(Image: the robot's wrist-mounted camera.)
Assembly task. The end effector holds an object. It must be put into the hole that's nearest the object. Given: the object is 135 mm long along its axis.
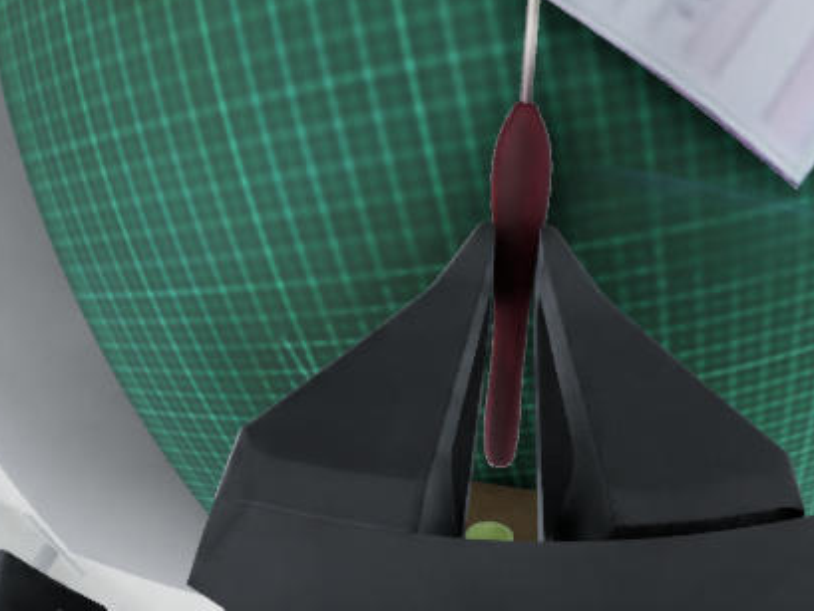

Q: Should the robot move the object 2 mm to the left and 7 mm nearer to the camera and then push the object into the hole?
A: Yes. It's already straight, so go ahead.
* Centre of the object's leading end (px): (499, 463)
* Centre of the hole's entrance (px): (489, 537)
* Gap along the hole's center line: 29 mm
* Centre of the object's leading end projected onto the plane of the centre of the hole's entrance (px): (496, 520)
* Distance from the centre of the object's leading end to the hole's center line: 7 mm
